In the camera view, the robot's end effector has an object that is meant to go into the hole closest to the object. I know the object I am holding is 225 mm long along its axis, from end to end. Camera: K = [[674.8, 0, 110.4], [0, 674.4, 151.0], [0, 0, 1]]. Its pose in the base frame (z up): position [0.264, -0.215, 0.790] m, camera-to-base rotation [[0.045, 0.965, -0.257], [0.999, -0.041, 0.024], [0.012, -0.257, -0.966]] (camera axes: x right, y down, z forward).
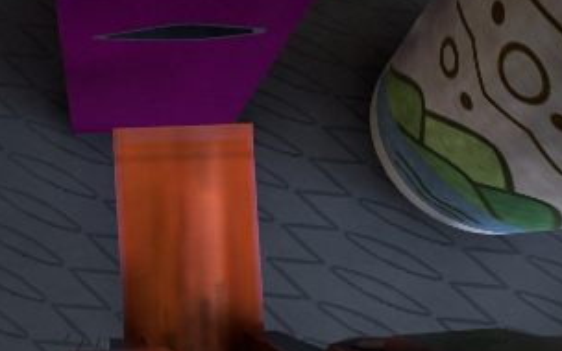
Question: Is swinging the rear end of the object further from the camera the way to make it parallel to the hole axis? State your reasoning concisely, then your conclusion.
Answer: If it were straight, the object would be seen about 73° from end-on
It's seen about 85° from end-on
Its rear end leans 85 - 73 = 12° further from the camera, so its leading end points nearer to the camera
=> No
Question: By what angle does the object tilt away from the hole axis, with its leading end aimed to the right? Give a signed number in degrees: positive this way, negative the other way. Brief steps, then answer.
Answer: Leading end at (182, 125)
30 mm back along its center line: (191, 287)
If it were straight, that would be at (194, 288)
The difference has a component of 4.0 px to the left
At about 5.6 px/mm, that's 4.0 / 5.6 = 0.7 mm
Its rear end leans asin(0.7 / 30) = 1° that way, so its leading end points to the right
=> 1
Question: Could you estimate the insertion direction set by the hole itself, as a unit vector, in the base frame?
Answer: [-1.00, 0.00, 0.00]
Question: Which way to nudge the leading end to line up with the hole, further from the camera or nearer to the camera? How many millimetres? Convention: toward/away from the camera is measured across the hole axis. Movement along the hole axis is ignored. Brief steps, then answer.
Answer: Leading end at (182, 125), hole at (179, 32)
Gap along the axis ≈ 16.7 mm
Pushed straight in, it lands at (176, 42)
Its miss has a component of 9.9 px further from the camera
Scale that way ≈ 2.17 px/mm
Offset = 9.9 / 2.17 = 4.6 mm
=> 4.6 mm nearer
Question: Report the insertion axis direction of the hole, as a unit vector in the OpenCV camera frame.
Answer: [-0.05, -0.97, 0.26]
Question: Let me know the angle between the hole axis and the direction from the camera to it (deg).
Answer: 66
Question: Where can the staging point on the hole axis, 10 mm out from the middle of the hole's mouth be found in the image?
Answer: (183, 82)
